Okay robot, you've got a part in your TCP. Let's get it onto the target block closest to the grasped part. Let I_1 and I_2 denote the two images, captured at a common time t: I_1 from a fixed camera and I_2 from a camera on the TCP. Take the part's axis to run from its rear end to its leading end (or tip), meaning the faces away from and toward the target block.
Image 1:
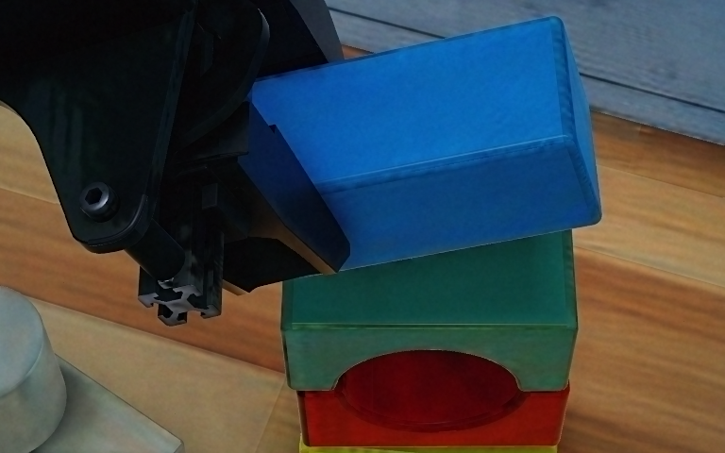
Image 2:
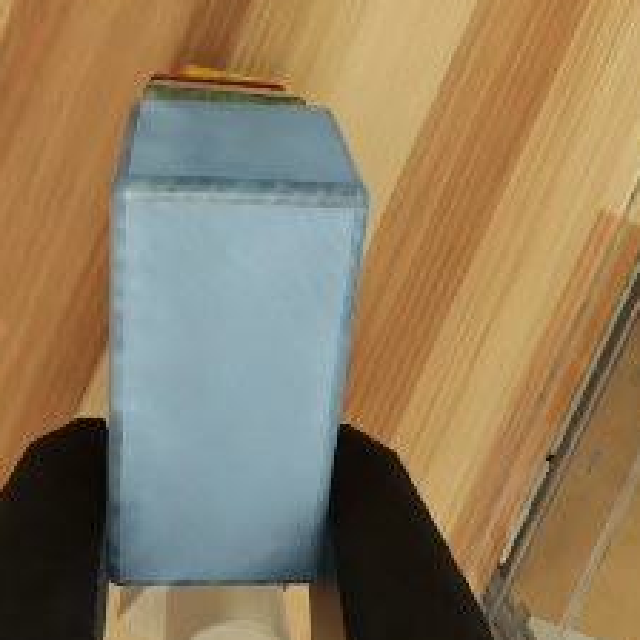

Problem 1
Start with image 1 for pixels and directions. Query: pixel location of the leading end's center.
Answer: [442, 192]
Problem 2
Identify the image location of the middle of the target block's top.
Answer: [428, 264]
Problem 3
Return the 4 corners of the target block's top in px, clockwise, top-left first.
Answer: [285, 203], [570, 203], [579, 329], [280, 328]
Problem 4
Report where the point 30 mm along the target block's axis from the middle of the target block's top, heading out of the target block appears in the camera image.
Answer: [432, 183]
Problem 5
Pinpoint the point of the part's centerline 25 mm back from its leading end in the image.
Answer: [406, 118]
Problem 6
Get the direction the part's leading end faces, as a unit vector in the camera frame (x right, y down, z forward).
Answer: [0.29, 0.51, 0.81]
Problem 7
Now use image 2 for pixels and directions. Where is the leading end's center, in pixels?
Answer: [220, 284]
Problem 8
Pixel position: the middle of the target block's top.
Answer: [213, 255]
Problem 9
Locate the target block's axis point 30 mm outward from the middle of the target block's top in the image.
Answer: [220, 303]
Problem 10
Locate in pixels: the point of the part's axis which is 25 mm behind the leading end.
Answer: [225, 391]
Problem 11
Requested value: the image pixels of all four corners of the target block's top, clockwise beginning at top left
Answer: [142, 85], [309, 99], [280, 415], [119, 409]
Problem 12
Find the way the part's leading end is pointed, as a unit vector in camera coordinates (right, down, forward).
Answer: [-0.08, -0.39, 0.92]
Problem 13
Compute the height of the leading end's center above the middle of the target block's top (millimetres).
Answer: 26.9 mm
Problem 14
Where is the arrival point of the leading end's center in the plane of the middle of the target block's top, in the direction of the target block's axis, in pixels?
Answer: [214, 245]
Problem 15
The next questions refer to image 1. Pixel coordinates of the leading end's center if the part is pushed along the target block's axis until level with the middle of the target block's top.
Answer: [438, 264]
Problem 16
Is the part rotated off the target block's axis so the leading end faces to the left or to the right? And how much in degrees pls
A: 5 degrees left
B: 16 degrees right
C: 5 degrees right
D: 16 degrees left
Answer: B
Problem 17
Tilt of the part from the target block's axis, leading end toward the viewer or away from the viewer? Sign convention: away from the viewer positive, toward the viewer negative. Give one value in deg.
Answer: 1
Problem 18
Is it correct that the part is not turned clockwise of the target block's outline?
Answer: Yes
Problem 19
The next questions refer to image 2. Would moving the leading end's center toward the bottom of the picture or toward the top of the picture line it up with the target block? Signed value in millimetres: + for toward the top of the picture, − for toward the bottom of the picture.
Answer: -1.9
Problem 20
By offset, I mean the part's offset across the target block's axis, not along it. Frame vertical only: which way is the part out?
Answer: Toward the top
